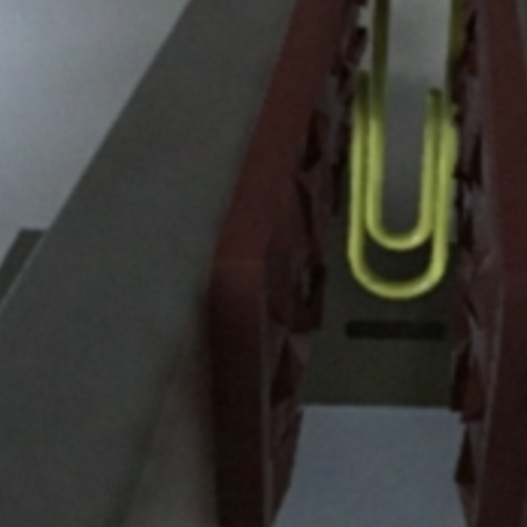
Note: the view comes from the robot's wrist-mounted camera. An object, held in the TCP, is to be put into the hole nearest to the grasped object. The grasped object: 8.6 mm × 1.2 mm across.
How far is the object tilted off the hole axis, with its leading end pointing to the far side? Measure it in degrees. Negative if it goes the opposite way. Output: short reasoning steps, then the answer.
Leading end at [395, 295]
20 mm back along its center line: [406, 103]
If it were straight, that would be at [407, 113]
The difference has a component of 10.1 px to the far side
At about 7.52 px/mm, that's 10.1 / 7.52 = 1.3 mm
Its back end leans asin(1.3 / 20) = 4° that way, so its leading end points to the near side
Answer: -4

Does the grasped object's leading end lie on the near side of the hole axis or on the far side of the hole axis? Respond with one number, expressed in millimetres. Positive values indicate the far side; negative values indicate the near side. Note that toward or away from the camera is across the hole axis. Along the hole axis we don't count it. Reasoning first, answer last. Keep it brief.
Leading end at [395, 295], hole at [396, 330]
Gap along the axis ≈ 2.1 mm
Pushed straight in, it lands at [394, 313]
Its miss has a component of 17.0 px to the far side
Scale that way ≈ 9.31 px/mm
Offset = 17.0 / 9.31 = 1.8 mm
Answer: 1.8
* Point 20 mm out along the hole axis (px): [408, 149]
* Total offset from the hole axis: 1.9 mm
